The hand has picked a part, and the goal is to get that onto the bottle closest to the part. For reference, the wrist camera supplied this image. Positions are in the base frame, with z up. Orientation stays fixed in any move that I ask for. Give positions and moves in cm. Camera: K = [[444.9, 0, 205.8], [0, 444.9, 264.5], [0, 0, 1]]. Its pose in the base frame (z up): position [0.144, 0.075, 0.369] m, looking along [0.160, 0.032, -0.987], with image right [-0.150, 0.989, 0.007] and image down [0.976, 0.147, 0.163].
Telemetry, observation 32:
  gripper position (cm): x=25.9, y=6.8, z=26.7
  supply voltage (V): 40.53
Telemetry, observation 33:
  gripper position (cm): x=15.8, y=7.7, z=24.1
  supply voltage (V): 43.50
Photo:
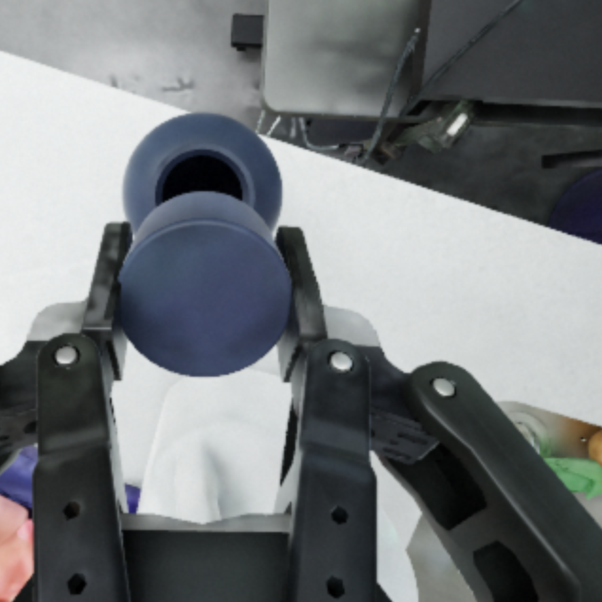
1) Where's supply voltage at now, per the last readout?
43.50 V

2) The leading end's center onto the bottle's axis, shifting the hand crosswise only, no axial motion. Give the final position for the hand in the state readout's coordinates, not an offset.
x=14.0, y=7.4, z=24.1
